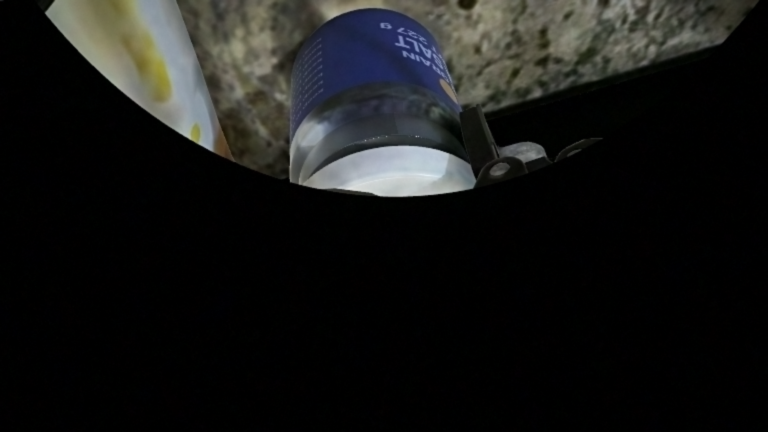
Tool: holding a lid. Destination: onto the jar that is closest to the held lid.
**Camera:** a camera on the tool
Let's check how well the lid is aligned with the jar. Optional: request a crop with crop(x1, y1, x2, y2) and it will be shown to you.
crop(180, 10, 530, 360)
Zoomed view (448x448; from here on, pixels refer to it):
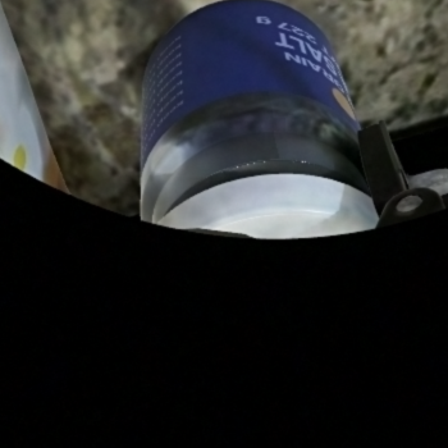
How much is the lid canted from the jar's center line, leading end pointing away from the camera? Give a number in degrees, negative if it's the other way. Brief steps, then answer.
Leading end at (270, 274)
10 mm back along its center line: (275, 305)
If it were straight, that would be at (275, 303)
The difference has a component of 2.1 px farther from the camera
At about 2.87 px/mm, that's 2.1 / 2.87 = 0.7 mm
Its rear end leans asin(0.7 / 10) = 4° that way, so its leading end points closer to the camera
Final answer: -4
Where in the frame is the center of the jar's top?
(268, 255)
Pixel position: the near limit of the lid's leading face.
(252, 174)
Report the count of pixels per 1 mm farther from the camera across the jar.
2.9
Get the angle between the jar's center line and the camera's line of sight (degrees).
43 degrees
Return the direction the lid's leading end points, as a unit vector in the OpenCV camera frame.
[-0.11, -0.73, 0.67]
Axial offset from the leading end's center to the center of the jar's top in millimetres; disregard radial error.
6.3 mm
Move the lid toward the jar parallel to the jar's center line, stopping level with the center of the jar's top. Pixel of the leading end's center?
(267, 257)
